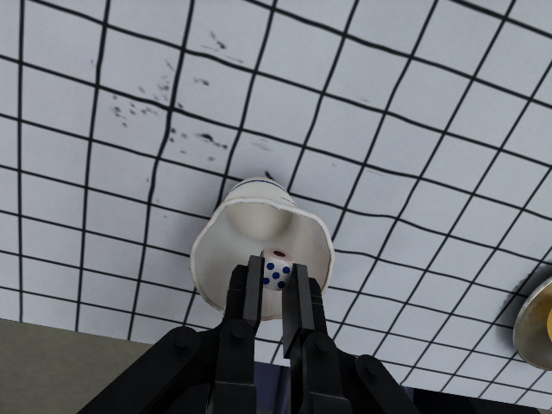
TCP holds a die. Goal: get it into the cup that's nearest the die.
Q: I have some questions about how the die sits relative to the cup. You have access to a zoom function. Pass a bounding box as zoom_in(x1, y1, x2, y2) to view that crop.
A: zoom_in(120, 110, 380, 370)
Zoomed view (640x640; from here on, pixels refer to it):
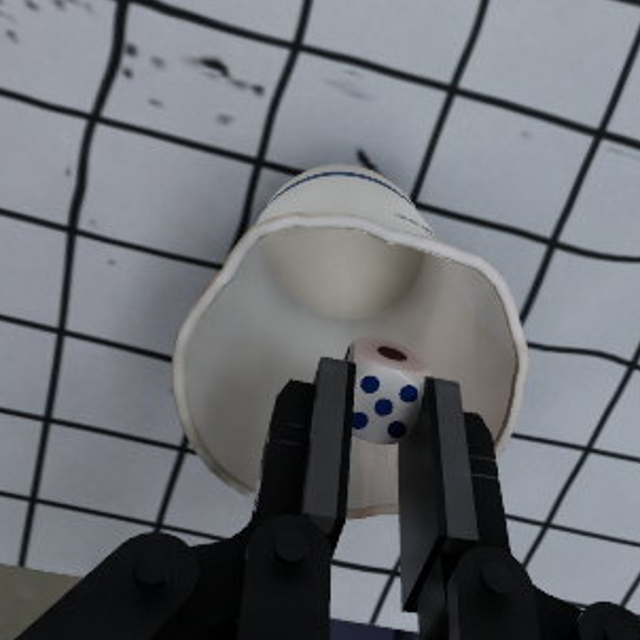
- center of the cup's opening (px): [358, 381]
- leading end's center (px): [377, 373]
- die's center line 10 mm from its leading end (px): [381, 393]
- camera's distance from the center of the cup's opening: 16.9 cm
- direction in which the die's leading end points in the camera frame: [-0.08, -0.24, 0.97]
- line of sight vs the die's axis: 24°
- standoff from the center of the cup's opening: 2.5 mm
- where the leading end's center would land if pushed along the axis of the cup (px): [377, 366]
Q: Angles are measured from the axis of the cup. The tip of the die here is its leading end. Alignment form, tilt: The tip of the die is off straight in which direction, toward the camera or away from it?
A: The tip is off straight by 10° away from the camera.
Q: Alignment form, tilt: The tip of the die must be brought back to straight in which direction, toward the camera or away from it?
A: The tip must be brought back 10° toward the camera.
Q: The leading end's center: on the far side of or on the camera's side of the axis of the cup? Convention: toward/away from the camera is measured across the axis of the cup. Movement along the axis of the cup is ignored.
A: camera's side
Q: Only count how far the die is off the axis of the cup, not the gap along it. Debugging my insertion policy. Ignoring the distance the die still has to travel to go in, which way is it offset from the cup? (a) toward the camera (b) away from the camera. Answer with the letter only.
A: a
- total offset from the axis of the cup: 5.5 mm
